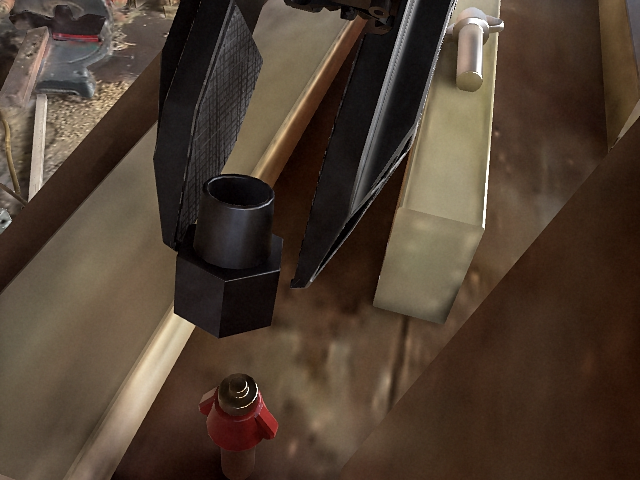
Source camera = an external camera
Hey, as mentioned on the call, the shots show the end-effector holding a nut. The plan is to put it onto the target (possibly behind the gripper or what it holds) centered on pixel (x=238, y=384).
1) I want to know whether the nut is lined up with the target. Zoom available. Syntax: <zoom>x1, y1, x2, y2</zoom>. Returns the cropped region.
<zoom>70, 200, 350, 480</zoom>
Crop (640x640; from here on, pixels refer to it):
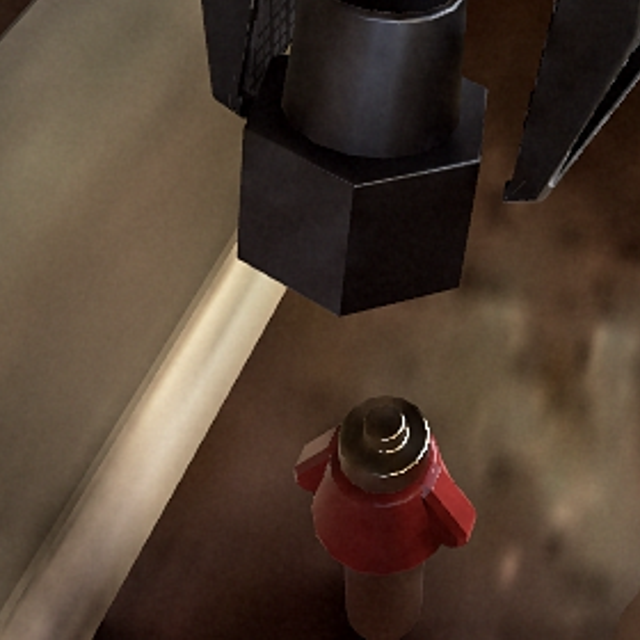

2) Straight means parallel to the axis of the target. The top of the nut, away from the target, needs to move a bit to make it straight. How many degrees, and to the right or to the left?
5.7° to the left

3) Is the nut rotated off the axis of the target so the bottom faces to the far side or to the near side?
near side

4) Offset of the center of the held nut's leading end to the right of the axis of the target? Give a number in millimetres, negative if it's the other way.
-2.8

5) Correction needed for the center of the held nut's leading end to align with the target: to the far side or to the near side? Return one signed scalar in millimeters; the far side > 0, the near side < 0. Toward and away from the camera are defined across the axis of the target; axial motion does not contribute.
-2.9

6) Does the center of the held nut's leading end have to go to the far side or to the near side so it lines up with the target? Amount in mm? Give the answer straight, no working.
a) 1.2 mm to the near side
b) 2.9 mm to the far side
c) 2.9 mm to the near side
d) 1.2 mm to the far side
c
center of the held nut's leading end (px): (357, 235)
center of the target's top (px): (384, 420)
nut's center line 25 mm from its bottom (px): (381, 23)
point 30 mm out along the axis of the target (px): (385, 268)
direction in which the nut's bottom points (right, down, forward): [-0.18, 0.83, 0.53]

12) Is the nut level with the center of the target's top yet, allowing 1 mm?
no
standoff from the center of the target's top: 31.8 mm
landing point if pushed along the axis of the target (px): (360, 400)
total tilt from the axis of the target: 13.7°
